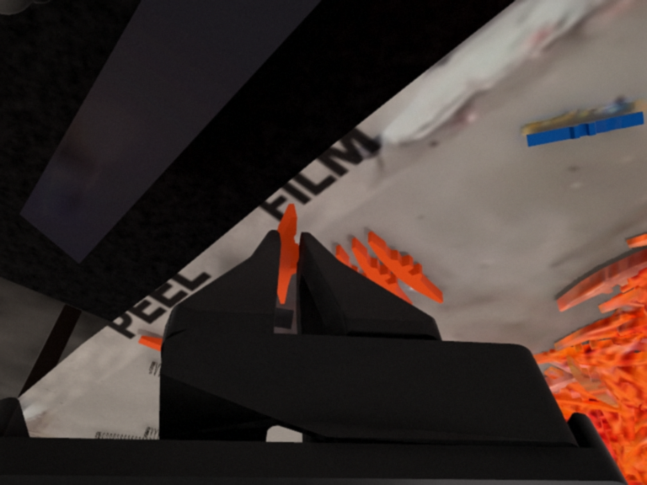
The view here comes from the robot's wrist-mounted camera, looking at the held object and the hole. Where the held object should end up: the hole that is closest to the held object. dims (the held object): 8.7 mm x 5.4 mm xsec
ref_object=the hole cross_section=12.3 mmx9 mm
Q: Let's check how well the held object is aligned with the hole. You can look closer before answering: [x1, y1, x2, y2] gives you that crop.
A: [180, 220, 340, 380]
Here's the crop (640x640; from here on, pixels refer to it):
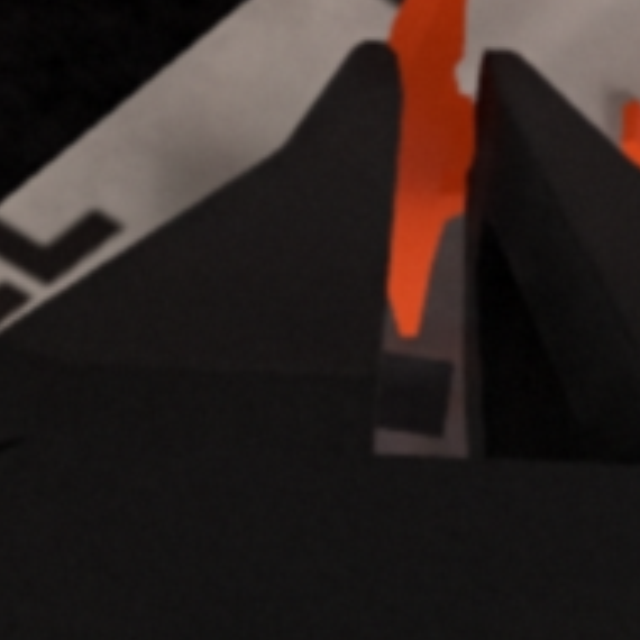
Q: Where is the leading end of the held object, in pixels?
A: [402, 310]
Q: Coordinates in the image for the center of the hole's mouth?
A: [386, 389]
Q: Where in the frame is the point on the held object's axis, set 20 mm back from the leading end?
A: [423, 182]
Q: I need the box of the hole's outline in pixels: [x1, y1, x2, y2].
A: [316, 342, 454, 438]
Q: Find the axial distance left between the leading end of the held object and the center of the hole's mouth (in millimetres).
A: 15.7 mm
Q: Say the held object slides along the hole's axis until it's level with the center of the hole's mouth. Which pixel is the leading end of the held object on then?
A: [386, 407]
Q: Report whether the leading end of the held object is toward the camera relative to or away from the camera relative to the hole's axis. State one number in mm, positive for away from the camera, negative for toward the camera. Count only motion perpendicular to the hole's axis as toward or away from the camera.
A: -2.0
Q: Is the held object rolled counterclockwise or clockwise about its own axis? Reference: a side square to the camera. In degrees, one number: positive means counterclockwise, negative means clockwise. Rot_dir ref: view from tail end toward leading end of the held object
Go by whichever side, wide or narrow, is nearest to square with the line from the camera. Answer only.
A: 16
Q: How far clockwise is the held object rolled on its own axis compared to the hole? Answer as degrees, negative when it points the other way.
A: -17
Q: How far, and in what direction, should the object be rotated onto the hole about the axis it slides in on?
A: 17 degrees clockwise
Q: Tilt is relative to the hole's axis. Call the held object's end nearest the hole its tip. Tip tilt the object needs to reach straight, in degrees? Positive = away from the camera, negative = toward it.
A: -4°
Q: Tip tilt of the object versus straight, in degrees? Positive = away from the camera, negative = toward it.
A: +4°
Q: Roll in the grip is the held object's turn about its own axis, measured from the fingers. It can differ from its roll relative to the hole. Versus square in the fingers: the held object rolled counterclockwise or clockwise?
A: Counterclockwise
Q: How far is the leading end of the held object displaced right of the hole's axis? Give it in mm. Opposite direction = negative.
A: 0.3
